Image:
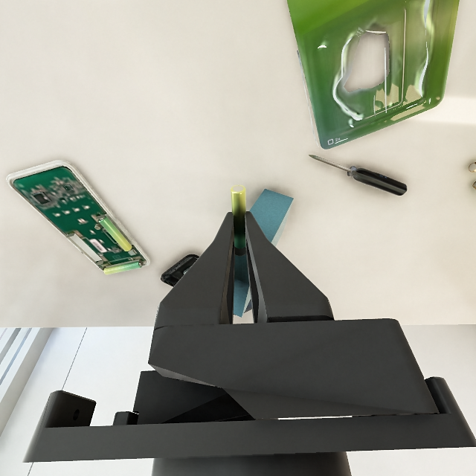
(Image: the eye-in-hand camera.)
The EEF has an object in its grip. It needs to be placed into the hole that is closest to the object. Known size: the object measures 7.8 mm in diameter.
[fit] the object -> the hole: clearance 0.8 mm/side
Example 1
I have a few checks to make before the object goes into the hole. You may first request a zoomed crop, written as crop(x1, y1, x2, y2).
crop(190, 190, 290, 290)
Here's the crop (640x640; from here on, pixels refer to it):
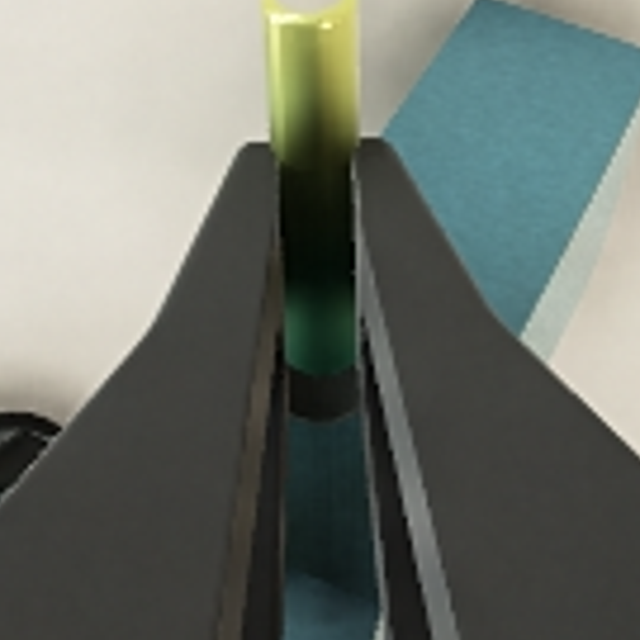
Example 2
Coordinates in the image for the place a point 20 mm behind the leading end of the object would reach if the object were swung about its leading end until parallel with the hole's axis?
(347, 201)
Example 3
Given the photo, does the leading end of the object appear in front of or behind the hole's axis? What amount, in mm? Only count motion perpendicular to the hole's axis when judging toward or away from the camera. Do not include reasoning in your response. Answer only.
Behind, 2.3 mm
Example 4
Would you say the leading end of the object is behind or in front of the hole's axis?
Behind
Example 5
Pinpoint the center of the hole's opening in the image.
(315, 383)
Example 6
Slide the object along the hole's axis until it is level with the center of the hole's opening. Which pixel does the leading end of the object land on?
(320, 367)
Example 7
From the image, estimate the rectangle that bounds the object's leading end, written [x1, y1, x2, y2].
[282, 327, 361, 384]
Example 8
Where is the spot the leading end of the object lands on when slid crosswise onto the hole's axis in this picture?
(317, 371)
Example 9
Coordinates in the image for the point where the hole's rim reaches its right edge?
(363, 391)
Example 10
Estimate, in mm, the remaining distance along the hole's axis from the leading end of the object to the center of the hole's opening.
1.7 mm
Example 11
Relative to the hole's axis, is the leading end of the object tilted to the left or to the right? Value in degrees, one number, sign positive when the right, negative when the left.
8
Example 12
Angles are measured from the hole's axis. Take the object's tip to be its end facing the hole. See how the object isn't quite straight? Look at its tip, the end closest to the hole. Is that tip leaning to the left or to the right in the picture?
Right
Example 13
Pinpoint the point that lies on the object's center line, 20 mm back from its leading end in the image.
(316, 198)
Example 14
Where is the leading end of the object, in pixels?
(322, 355)
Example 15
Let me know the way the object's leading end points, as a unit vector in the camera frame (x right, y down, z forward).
[0.03, 0.72, 0.70]
